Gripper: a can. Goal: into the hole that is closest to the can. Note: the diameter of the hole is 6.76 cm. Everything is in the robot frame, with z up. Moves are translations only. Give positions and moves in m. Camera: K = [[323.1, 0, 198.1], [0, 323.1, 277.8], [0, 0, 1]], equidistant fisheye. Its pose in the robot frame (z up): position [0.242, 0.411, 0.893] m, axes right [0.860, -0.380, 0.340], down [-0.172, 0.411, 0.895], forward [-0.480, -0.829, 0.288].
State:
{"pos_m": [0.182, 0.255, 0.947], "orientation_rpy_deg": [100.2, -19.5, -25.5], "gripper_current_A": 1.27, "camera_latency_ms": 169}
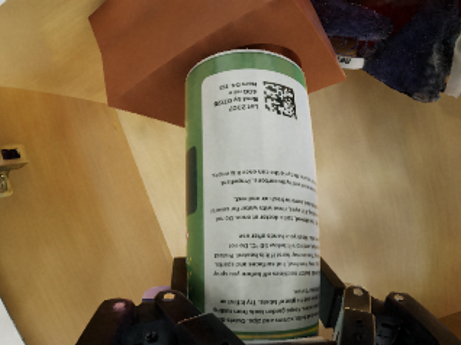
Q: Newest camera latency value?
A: 169 ms

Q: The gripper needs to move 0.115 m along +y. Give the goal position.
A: [0.182, 0.370, 0.947]
